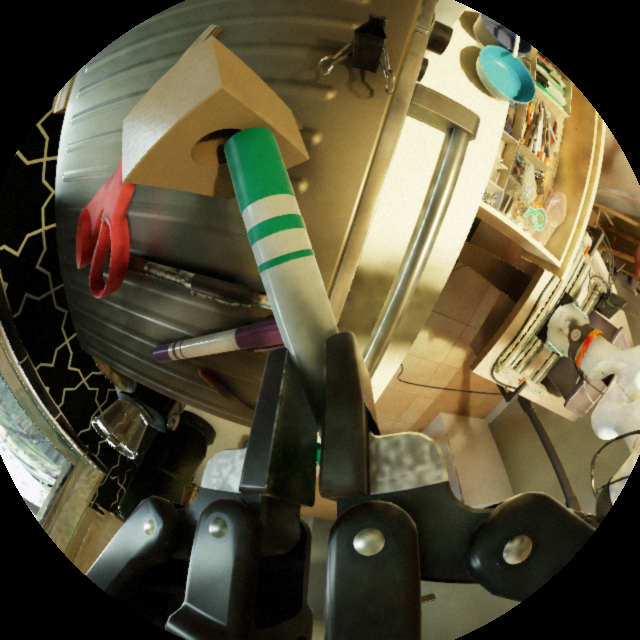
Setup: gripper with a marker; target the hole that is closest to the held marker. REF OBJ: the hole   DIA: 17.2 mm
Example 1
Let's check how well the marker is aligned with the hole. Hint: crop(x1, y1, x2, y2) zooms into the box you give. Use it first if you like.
crop(120, 60, 380, 320)
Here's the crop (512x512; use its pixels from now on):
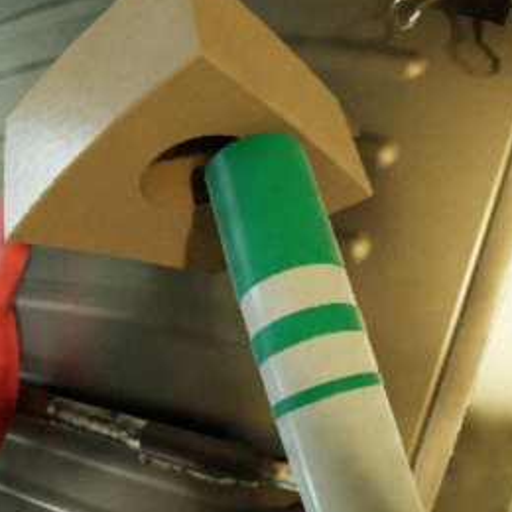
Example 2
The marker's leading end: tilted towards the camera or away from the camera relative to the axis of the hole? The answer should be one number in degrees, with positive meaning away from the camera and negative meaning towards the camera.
1
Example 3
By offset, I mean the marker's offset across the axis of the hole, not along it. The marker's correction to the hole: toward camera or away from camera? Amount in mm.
Toward camera, 1 mm.
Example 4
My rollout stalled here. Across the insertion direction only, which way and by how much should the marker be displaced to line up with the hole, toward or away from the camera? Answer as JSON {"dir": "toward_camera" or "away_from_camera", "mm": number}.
{"dir": "toward_camera", "mm": 1}
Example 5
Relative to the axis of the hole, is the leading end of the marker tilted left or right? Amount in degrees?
left, 1°
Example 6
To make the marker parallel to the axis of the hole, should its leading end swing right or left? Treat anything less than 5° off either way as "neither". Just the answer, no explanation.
neither
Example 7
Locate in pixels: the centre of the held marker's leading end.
[254, 163]
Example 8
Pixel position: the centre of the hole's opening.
[199, 174]
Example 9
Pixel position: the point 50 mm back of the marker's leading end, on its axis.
[359, 494]
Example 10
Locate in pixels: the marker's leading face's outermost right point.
[303, 151]
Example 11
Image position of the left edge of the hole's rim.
[141, 194]
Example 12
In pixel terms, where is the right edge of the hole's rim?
[259, 156]
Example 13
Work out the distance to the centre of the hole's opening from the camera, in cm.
7.3 cm
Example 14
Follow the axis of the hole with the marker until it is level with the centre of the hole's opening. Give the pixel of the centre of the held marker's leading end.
[254, 161]
